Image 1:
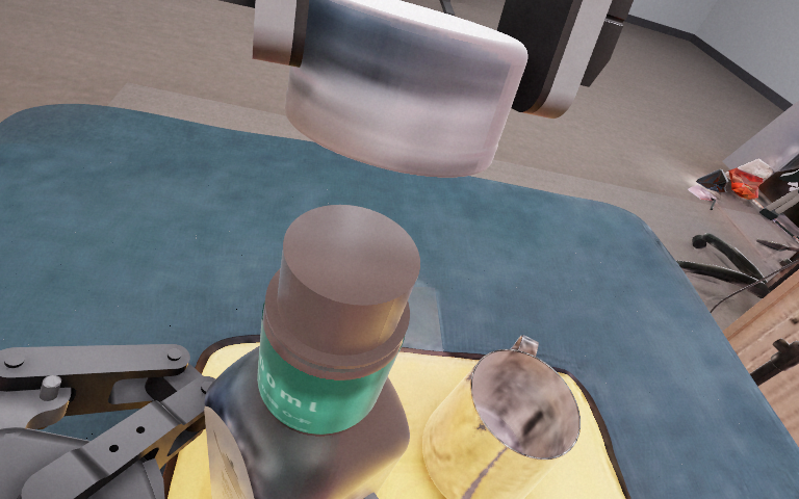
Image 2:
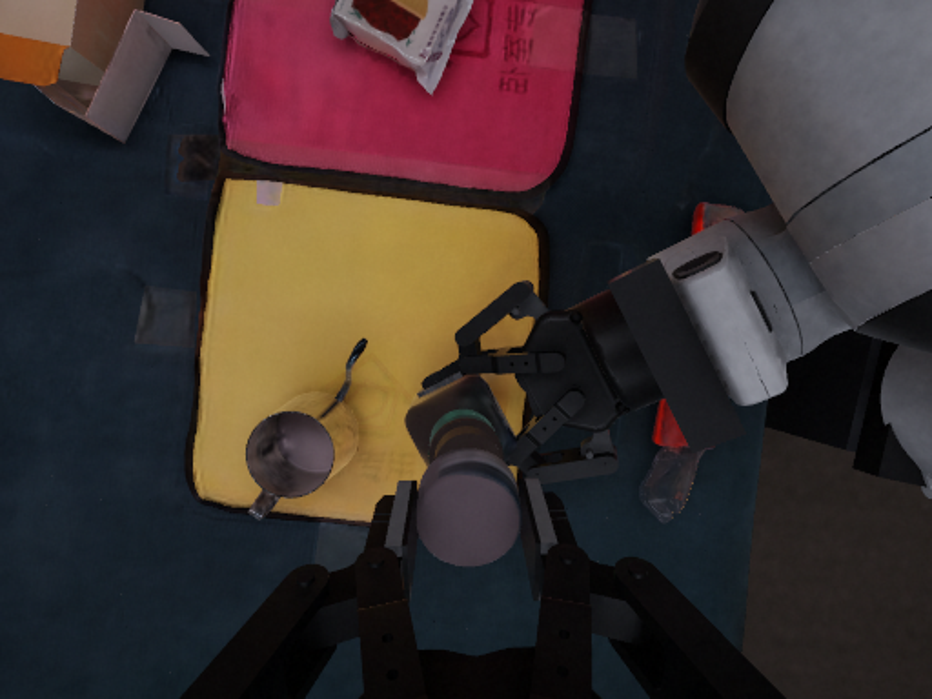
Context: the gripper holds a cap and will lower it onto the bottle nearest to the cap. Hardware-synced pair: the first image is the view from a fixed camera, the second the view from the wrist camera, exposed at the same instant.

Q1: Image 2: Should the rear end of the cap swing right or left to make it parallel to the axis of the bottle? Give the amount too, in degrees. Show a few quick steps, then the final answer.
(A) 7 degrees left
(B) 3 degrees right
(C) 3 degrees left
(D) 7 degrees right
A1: Leading end at (468, 493)
20 mm back along its center line: (469, 521)
If it were straight, that would be at (470, 511)
The difference has a component of 2.8 px left
At about 2.8 px/mm, that's 2.8 / 2.8 = 1.0 mm
Its rear end leans asin(1.0 / 20) = 3° that way, so its leading end points right
Final answer: B

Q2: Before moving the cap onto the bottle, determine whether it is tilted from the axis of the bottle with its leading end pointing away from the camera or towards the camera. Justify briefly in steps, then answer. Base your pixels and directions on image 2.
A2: If it were straight, the cap would be seen about 18° from end-on
It's seen about 29° from end-on
Its rear end leans 29 - 18 = 11° away from the camera, so its leading end points towards the camera
Final answer: Towards

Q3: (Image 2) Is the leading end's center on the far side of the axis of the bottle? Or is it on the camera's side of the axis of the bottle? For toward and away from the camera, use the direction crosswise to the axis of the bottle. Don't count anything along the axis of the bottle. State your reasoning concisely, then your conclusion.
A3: Image 2: leading end at (468, 493), bottle at (468, 467)
Image 1: leading end at (391, 131), bottle at (354, 249)
Let g be the gap along the axis, d the offset away from image 2's camera, and s the offset to the right in image 2
s ≈ -1.7 mm
In image 2 it looks 9.7 mm out along the axis: 0.27 g + 0.96 d + 0.01 s = 9.7
In image 1 it looks 23.3 mm out along the axis: 0.72 g + 0.63 d - 0.29 s = 23.3
Solving: g = 30.3 mm, d = 1.6 mm
Final answer: Far side
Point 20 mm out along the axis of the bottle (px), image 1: (373, 179)
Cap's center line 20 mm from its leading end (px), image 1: (418, 16)
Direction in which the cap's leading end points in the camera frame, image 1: [-0.24, 0.82, 0.51]
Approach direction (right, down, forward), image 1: [-0.26, 0.70, 0.67]
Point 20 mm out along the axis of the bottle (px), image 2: (470, 480)
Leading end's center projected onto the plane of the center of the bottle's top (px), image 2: (465, 472)
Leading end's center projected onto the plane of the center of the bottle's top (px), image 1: (359, 243)

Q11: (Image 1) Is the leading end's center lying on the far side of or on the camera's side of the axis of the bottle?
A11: Far side

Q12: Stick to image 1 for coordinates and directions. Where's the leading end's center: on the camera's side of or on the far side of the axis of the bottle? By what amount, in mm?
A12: Far side, 2.4 mm
